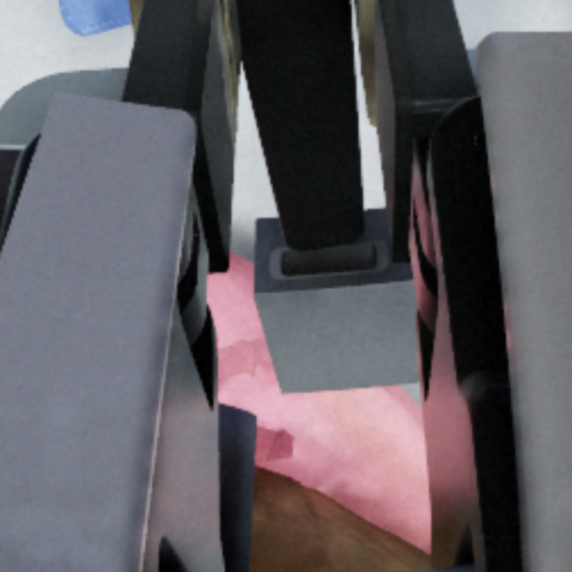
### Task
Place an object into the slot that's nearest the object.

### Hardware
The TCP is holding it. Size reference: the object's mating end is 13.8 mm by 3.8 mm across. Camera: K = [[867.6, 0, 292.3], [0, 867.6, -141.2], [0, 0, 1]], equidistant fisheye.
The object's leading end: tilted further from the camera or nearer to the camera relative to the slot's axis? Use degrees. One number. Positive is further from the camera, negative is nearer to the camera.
1.0
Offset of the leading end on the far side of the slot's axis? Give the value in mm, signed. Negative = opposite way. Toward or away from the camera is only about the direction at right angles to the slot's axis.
3
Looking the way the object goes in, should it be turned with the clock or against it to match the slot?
With it
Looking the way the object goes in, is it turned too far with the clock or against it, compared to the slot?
Against it
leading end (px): (326, 241)
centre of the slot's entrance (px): (328, 259)
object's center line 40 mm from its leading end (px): (300, 60)
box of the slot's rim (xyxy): [280, 242, 378, 276]
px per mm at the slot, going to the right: 6.3
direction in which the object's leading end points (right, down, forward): [0.11, 0.87, 0.48]
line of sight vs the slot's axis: 35.5 deg
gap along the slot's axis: 2 mm
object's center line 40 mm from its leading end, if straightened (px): (299, 57)
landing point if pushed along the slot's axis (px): (327, 247)
